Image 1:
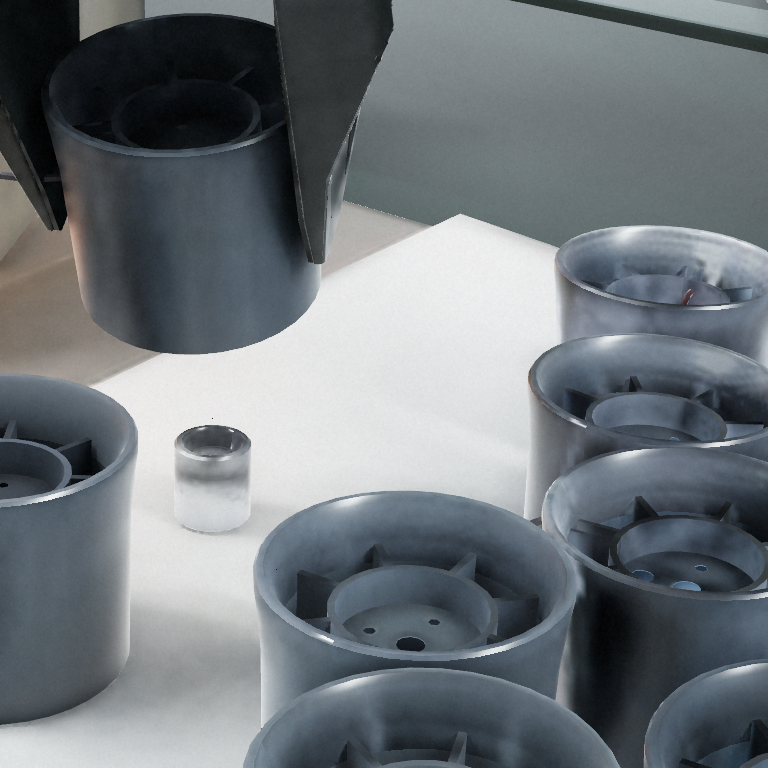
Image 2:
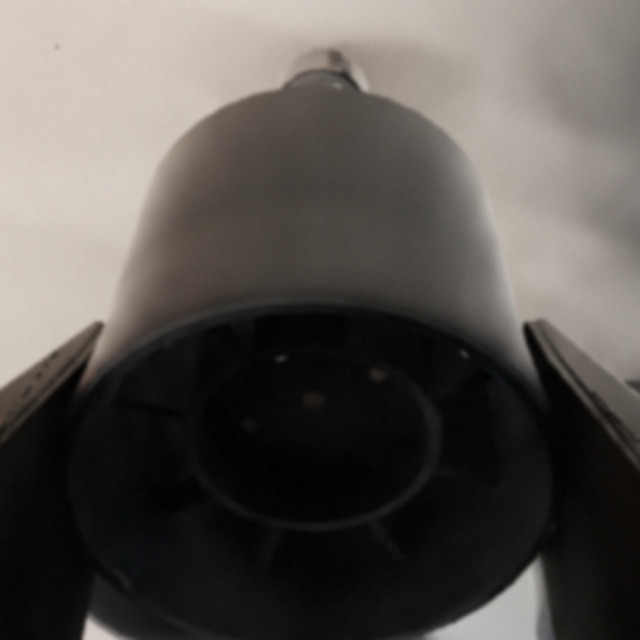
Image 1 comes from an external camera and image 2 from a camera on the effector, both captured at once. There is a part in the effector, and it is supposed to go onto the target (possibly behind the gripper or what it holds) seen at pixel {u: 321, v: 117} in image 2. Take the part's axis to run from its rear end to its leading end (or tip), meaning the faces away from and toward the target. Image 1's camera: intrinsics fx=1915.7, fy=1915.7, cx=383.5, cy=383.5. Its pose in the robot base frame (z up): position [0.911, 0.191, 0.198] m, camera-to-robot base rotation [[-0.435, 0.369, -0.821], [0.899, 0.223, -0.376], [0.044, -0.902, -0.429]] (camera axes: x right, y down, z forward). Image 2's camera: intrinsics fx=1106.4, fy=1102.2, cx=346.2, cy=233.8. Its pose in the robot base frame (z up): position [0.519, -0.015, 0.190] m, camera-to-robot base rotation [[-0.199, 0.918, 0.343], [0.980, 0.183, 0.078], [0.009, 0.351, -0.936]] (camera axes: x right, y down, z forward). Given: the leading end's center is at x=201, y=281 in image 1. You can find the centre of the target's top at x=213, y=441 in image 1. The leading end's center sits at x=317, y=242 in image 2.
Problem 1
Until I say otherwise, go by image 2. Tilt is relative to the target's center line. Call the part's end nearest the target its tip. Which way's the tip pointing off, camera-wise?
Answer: Toward the camera.
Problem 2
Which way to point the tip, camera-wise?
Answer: Away from the camera.
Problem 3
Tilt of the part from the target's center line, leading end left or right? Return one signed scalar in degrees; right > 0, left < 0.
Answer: -1
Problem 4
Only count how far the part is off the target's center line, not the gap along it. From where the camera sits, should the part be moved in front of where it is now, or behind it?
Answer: in front
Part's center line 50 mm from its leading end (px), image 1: x=182, y=79
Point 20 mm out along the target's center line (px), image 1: x=213, y=362
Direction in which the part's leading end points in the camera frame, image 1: [0.02, 0.78, 0.63]
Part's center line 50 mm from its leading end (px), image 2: x=310, y=499
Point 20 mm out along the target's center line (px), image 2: x=320, y=147
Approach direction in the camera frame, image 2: [-0.01, -0.35, 0.94]
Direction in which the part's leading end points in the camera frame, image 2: [-0.01, -0.57, 0.82]
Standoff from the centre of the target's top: 42.9 mm
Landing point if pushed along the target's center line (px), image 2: x=321, y=159
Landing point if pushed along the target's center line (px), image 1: x=200, y=456
